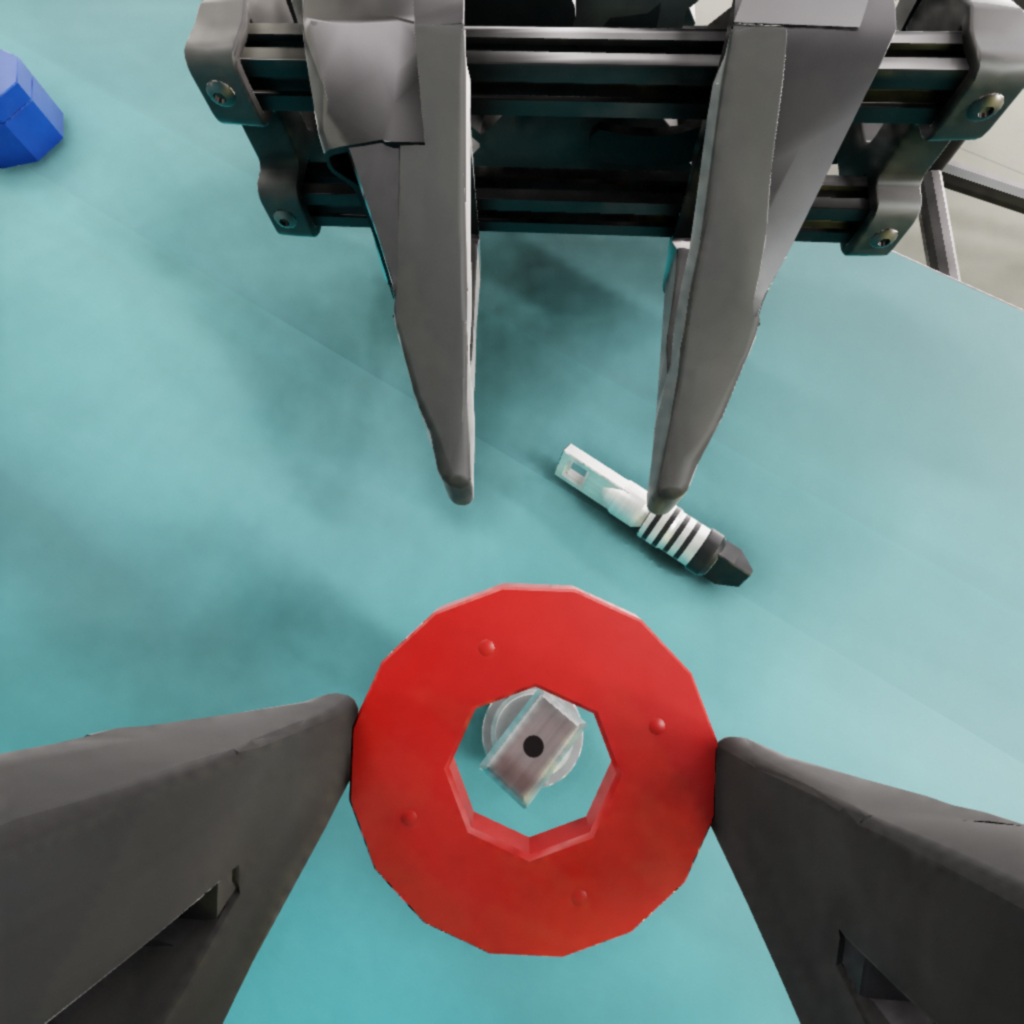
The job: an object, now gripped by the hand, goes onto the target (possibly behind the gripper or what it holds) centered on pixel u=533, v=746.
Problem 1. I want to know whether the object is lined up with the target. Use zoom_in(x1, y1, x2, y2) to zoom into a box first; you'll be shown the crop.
zoom_in(240, 460, 800, 1020)
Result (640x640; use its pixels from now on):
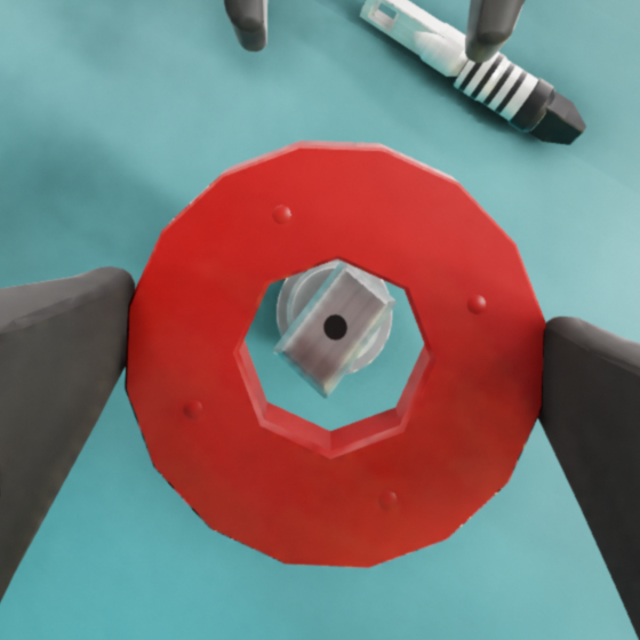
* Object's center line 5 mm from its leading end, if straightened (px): [333, 341]
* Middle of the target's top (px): [335, 327]
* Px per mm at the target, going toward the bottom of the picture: 8.5
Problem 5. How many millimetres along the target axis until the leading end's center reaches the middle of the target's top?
Can't tell exactly when looking along the axis: roughly 7 to 18 mm. A side view would help.
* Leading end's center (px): [333, 337]
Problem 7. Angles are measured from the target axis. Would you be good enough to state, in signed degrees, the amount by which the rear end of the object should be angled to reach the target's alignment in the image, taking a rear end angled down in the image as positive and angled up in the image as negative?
-18°
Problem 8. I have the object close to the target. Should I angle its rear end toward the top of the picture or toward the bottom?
Top
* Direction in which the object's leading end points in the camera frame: [0.01, 0.01, 1.00]
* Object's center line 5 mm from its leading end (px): [334, 357]
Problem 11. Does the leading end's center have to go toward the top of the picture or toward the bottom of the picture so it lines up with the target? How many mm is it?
Up, 0.2 mm
